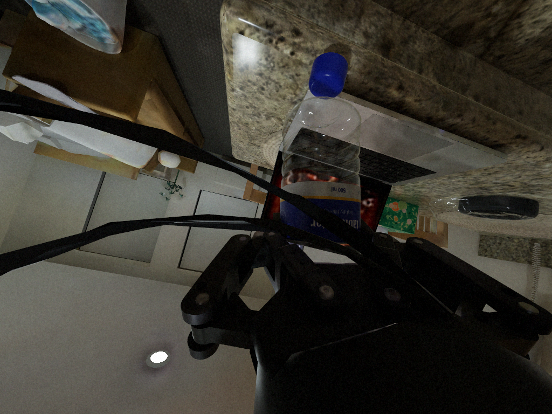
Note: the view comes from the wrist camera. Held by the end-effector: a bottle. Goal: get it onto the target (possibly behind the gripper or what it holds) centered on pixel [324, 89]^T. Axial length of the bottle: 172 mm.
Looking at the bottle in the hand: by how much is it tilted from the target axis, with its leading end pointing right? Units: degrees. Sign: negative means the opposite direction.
-12
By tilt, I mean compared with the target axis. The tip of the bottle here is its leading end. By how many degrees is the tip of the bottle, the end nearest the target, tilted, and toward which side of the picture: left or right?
12° to the left
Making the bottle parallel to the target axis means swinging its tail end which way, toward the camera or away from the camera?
toward
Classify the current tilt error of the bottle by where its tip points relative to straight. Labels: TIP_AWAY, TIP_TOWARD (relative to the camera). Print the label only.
TIP_TOWARD
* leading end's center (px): (319, 115)
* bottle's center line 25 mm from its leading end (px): (318, 142)
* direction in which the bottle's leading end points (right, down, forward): [0.04, -1.00, 0.08]
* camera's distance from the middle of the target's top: 19.5 cm
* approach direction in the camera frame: [0.24, -0.97, 0.09]
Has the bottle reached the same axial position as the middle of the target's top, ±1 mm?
no
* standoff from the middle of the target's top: 2.22 cm
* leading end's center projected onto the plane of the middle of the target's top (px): (324, 92)
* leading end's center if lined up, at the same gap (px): (319, 112)
